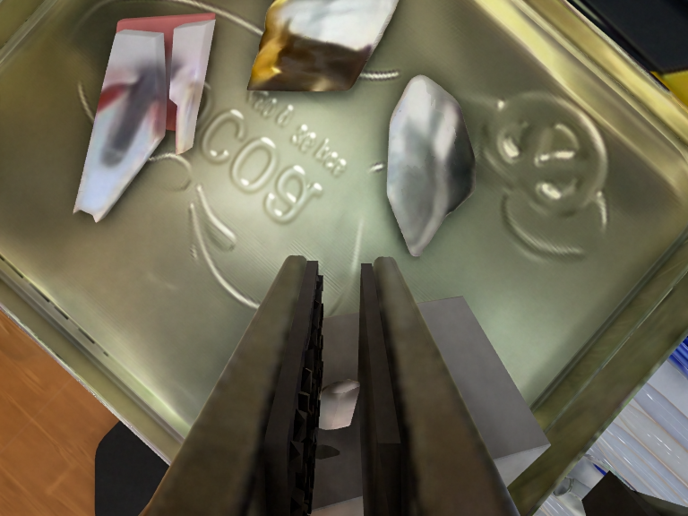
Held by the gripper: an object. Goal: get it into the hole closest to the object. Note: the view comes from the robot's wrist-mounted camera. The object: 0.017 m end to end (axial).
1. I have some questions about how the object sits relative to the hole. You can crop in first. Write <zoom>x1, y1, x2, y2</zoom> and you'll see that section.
<zoom>250, 370, 390, 510</zoom>
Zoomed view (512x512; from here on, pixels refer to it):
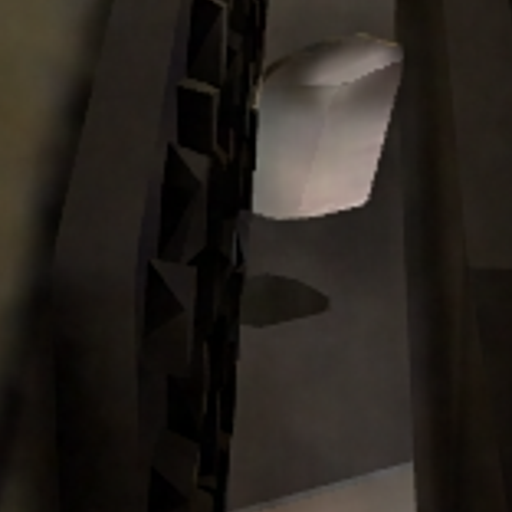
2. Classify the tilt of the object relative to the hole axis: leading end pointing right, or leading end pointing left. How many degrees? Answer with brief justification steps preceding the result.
Leading end at [297, 208]
10 mm back along its center line: [322, 117]
If it were straight, that would be at [321, 118]
The difference has a component of 0.6 px right
At about 20.08 px/mm, that's 0.6 / 20.08 = 0.0 mm
Its back end leans asin(0.0 / 10) = 0° that way
Answer: 0°
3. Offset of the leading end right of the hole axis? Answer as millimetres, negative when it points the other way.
+0.6
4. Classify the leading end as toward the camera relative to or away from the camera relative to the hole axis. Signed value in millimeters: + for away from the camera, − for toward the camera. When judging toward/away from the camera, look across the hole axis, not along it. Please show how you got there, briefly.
Leading end at [297, 208], hole at [262, 300]
Gap along the axis ≈ 16.3 mm
Pushed straight in, it lands at [266, 328]
Its miss has a component of 25.7 px toward the camera
Scale that way ≈ 16.41 px/mm
Offset = 25.7 / 16.41 = 1.6 mm
Answer: -1.6
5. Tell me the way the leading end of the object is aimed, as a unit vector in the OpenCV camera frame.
[-0.14, 0.70, 0.70]
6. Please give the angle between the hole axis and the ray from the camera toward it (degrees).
23°
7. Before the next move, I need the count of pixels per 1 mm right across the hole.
16.4
